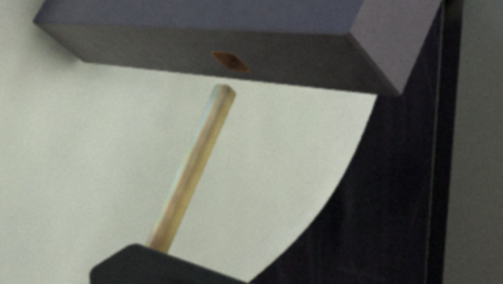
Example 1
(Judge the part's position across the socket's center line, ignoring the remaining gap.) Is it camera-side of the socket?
No.
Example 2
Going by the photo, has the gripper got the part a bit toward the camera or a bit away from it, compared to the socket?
A bit away from the camera, 1.8 mm.
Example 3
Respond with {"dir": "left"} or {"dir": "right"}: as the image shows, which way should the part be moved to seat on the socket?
{"dir": "left"}
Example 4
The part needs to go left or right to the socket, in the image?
Left
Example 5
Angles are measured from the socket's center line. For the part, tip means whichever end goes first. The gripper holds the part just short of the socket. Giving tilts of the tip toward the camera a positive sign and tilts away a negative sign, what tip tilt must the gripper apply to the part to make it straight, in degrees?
+4°
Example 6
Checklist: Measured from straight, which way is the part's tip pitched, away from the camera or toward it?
The tip is pitched 4° away from the camera.
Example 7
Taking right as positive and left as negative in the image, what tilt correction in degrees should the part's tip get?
3°
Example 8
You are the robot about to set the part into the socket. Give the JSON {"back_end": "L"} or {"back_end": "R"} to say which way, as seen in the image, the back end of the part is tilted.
{"back_end": "R"}
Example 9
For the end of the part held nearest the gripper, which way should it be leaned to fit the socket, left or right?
left
